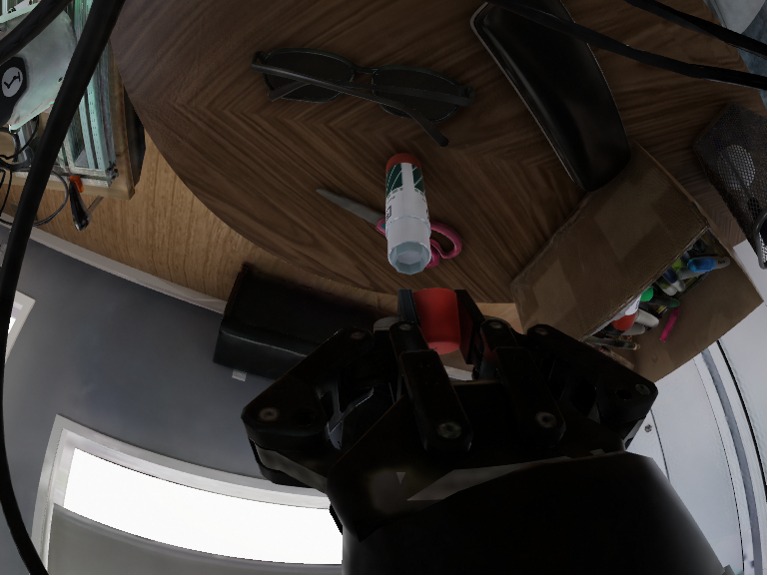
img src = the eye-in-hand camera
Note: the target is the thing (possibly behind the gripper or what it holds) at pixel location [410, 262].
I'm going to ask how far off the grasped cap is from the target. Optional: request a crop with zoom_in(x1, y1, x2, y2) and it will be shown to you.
zoom_in(340, 210, 500, 370)
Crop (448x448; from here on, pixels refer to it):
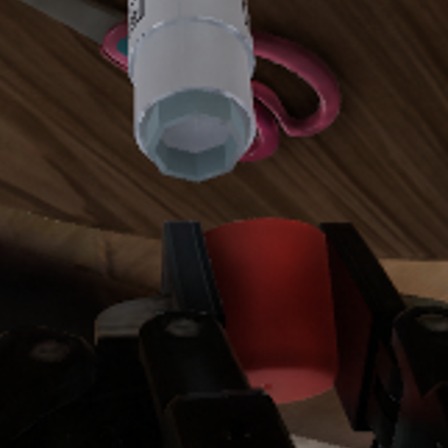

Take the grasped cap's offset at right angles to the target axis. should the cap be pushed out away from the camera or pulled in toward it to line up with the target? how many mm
pulled in toward the camera, 9.7 mm

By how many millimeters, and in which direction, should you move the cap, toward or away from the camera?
9.7 mm toward the camera

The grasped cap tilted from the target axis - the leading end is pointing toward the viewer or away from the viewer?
Toward
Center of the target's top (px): [196, 148]
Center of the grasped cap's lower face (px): [257, 249]
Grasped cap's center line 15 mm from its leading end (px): [263, 325]
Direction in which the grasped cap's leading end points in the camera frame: [-0.02, -0.89, 0.45]
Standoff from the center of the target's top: 17.7 mm
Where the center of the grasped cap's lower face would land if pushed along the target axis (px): [250, 178]
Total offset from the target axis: 13.9 mm
